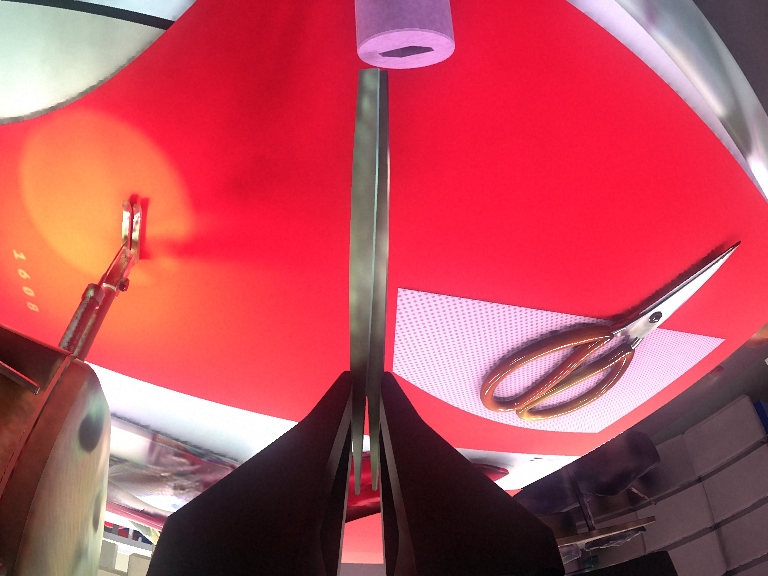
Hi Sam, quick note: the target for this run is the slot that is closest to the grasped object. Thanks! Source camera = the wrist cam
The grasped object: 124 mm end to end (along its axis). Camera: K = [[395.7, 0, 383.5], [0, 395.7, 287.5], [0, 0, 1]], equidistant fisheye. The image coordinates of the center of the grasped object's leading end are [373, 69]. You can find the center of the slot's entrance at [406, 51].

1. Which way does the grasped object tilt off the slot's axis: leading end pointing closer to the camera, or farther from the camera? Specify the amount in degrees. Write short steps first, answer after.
If it were straight, the grasped object would be seen about 68° from end-on
It's seen about 75° from end-on
Its rear end leans 75 - 68 = 7° farther from the camera, so its leading end points closer to the camera
So: closer, 7 degrees
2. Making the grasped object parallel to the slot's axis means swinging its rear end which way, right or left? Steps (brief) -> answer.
Leading end at [373, 69]
50 mm back along its center line: [368, 276]
If it were straight, that would be at [386, 281]
The difference has a component of 19.2 px left
At about 4.22 px/mm, that's 19.2 / 4.22 = 4.5 mm
Its rear end leans asin(4.5 / 50) = 5° that way, so its leading end points right
So: right
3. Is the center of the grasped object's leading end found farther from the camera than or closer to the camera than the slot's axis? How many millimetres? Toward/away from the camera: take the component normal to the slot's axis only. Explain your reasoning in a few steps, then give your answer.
Leading end at [373, 69], slot at [406, 51]
Gap along the axis ≈ 4.4 mm
Pushed straight in, it lands at [372, 52]
Its miss has a component of 1.2 px closer to the camera
Scale that way ≈ 1.64 px/mm
Offset = 1.2 / 1.64 = 0.7 mm
So: closer, 0.7 mm
